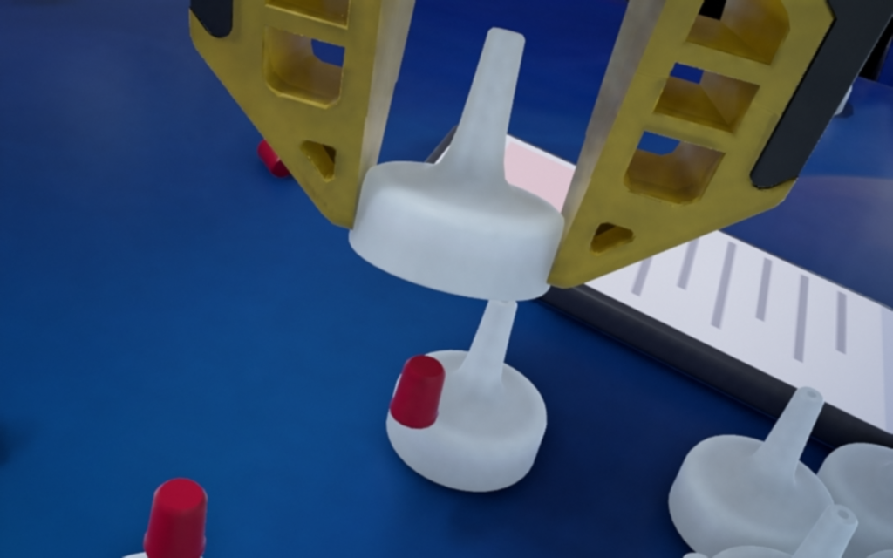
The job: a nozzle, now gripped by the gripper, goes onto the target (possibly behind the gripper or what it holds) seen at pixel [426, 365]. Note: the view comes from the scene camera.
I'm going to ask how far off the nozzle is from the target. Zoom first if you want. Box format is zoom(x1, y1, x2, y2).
zoom(230, 60, 630, 460)
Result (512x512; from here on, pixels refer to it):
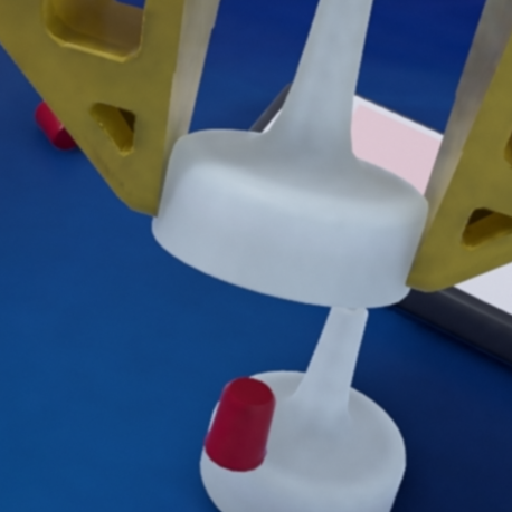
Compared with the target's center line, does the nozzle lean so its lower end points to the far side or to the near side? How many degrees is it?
Near side, 15°
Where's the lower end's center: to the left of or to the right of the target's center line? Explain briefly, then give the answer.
Lower end at (281, 256), target at (251, 391)
Gap along the axis ≈ 22.2 mm
Pushed straight on, it lands at (242, 396)
Its miss has a component of 7.4 px left
Scale that way ≈ 7.68 px/mm
Offset = 7.4 / 7.68 = 1.0 mm
Answer: Left
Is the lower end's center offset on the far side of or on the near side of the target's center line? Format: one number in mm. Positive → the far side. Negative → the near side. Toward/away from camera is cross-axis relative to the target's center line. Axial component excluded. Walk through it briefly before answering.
Lower end at (281, 256), target at (251, 391)
Gap along the axis ≈ 22.2 mm
Pushed straight on, it lands at (242, 396)
Its miss has a component of 7.4 px to the near side
Scale that way ≈ 4.67 px/mm
Offset = 7.4 / 4.67 = 1.6 mm
Answer: -1.6
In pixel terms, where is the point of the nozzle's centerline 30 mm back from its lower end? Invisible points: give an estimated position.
(342, 14)
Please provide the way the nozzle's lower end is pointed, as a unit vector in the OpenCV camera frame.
[-0.24, 0.92, 0.30]
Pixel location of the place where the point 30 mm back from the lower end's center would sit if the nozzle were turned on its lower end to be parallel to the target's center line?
(342, 33)
